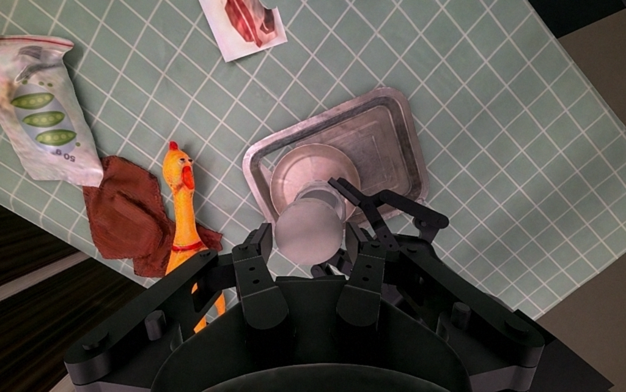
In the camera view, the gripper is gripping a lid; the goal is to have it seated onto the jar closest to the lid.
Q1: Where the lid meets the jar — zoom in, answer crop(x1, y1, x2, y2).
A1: crop(250, 180, 360, 290)
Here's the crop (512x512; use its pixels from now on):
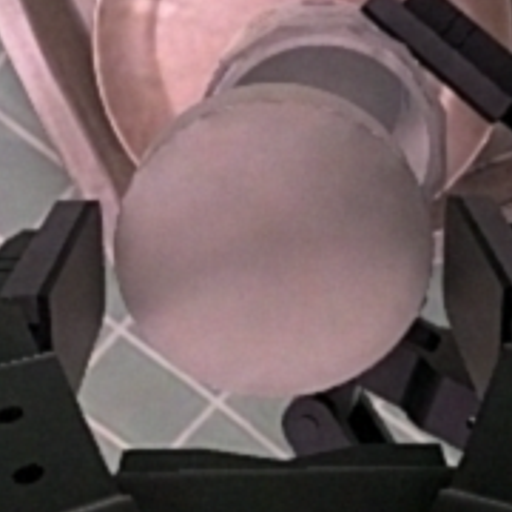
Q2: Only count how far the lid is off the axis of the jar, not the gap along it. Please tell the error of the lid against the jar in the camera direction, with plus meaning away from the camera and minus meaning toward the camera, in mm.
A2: +9 mm
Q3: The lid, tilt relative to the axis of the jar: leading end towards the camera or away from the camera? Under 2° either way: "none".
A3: none
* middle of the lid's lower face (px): [284, 233]
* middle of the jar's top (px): [319, 152]
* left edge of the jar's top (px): [200, 159]
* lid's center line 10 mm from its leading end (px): [285, 258]
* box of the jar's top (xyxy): [202, 35, 438, 261]
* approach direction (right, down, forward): [-0.01, -0.24, 0.97]
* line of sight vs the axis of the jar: 19°
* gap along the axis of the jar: 16 mm
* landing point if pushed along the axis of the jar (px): [284, 201]
